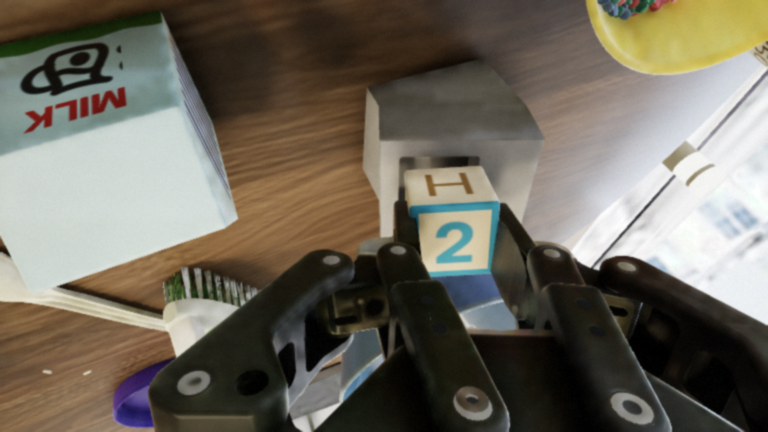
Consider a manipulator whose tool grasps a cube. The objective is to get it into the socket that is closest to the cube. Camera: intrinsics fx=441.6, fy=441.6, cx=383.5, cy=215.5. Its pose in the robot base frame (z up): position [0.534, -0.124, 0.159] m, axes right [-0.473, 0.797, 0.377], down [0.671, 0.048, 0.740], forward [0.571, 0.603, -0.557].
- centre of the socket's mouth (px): [436, 188]
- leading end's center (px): [442, 201]
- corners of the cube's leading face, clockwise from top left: [404, 169], [482, 164], [478, 230], [406, 234]
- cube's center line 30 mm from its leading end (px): [453, 241]
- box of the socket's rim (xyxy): [397, 156, 480, 218]
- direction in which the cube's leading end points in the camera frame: [-0.02, -0.50, 0.86]
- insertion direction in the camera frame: [-0.02, -0.66, 0.75]
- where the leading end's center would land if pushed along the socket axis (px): [440, 187]
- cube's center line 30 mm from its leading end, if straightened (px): [452, 254]
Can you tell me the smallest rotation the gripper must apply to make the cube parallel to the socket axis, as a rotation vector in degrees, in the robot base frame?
[-5, 9, 4]
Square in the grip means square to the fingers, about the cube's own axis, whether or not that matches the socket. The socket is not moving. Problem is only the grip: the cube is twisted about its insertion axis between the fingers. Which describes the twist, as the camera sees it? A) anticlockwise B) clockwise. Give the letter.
A
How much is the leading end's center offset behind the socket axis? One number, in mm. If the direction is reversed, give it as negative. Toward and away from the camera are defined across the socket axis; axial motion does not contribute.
-0.4
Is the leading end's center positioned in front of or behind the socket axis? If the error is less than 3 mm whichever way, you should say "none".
none
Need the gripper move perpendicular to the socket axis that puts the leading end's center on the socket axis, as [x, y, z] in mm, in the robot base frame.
[1.3, -0.8, -0.4]
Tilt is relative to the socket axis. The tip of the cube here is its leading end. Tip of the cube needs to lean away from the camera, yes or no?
No
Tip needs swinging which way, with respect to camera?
Toward the camera.
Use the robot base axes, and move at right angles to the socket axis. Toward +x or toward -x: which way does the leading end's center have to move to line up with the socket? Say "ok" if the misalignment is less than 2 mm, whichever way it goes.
ok
